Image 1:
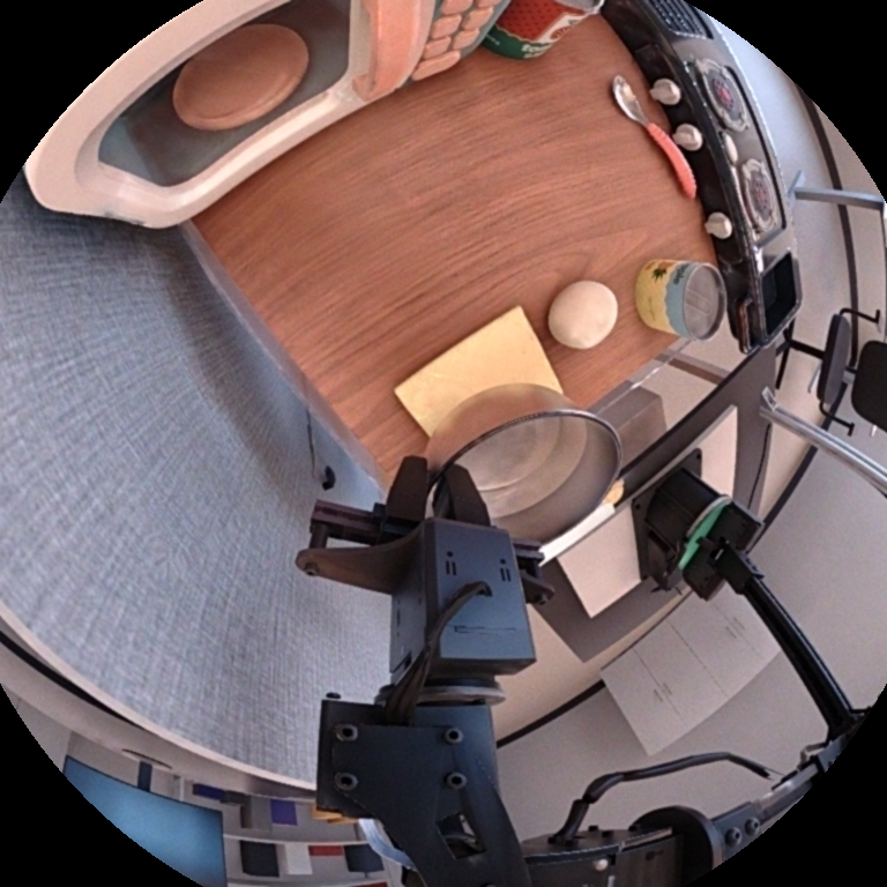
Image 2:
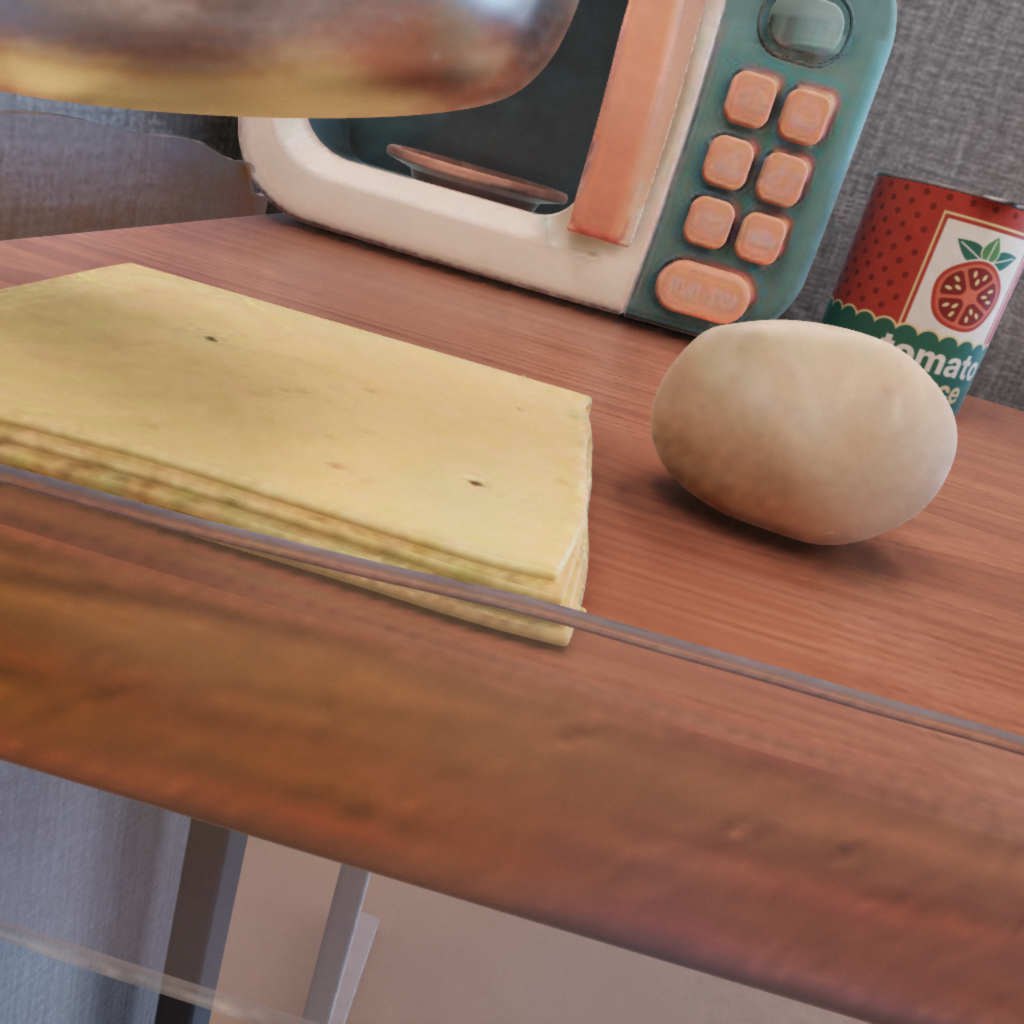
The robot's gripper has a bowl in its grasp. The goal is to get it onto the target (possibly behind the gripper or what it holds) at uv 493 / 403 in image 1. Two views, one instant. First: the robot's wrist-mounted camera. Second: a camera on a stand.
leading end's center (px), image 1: [499, 443]
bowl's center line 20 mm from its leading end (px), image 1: [510, 465]
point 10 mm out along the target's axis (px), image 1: [498, 408]
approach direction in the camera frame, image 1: [-0.24, -0.43, 0.87]
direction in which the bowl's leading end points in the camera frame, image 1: [-0.21, -0.64, 0.74]
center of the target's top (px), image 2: [288, 372]
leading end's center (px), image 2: [235, 73]
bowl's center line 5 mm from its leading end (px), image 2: [232, 37]
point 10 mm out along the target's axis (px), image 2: [299, 315]
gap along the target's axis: 4.37 cm
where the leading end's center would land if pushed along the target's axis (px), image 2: [194, 347]
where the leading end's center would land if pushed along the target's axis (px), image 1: [476, 417]
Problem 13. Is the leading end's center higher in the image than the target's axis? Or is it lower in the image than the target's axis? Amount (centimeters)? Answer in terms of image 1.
1.00 cm lower
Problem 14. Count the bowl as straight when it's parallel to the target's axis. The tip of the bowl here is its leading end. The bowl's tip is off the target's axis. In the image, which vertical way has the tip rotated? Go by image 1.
Up
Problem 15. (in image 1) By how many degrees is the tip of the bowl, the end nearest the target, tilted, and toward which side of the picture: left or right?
1.7° to the right
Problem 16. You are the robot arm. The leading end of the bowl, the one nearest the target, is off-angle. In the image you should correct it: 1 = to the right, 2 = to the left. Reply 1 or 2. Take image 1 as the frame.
2
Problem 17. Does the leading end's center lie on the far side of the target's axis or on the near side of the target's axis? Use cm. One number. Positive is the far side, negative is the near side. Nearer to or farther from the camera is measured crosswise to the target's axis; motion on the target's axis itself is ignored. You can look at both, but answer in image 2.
+0.35
